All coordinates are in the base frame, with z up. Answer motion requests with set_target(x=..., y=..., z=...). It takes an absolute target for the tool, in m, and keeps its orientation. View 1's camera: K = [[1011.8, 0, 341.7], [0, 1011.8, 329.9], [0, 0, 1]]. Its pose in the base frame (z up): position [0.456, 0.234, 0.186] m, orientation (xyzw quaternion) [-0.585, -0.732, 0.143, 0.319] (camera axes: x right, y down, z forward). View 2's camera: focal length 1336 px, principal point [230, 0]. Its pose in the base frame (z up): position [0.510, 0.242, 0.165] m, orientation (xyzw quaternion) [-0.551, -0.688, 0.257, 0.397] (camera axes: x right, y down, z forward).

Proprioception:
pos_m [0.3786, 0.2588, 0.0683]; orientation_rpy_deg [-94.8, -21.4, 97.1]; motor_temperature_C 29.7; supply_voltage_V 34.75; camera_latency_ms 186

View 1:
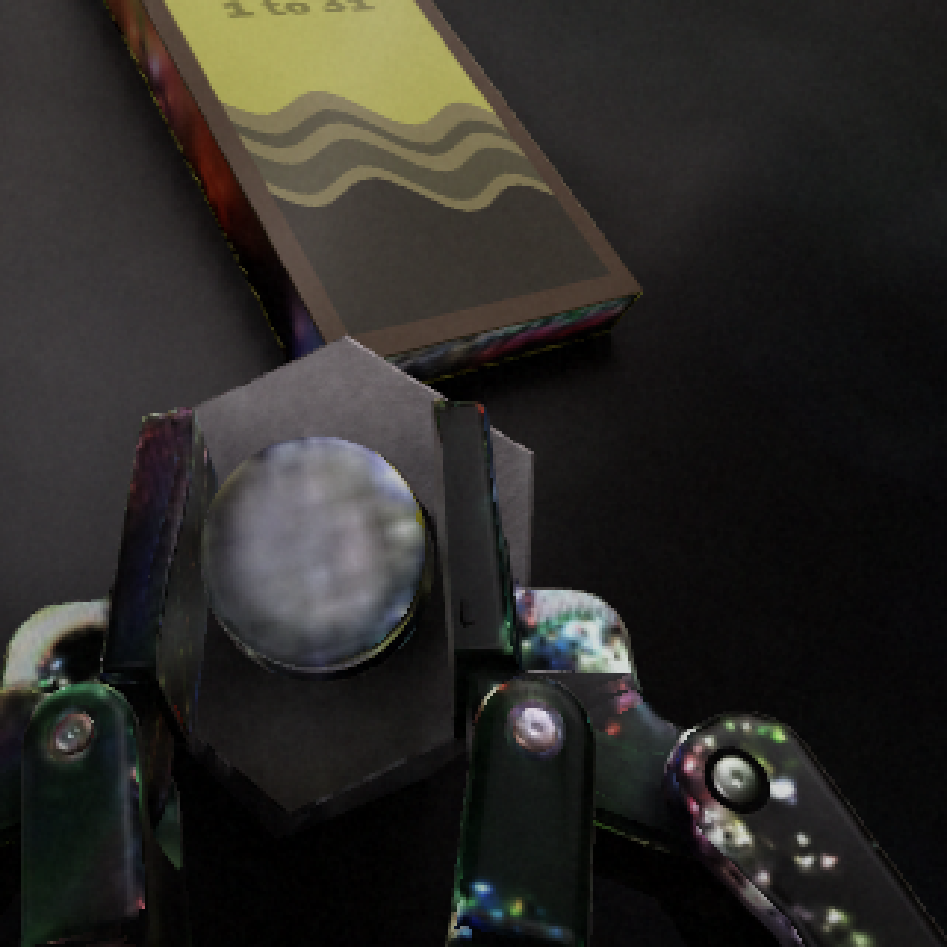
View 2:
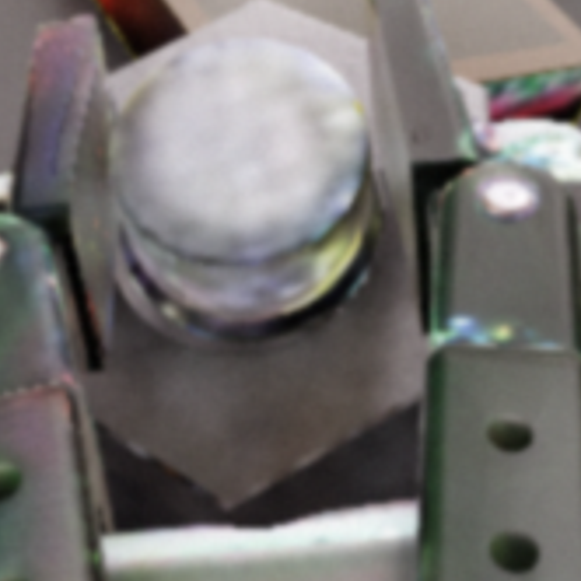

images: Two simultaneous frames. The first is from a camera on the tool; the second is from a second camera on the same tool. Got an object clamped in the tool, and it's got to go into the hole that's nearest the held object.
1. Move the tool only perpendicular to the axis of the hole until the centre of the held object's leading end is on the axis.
set_target(x=0.3768, y=0.2575, z=0.0683)
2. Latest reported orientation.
[-94.8, -21.4, 97.1]
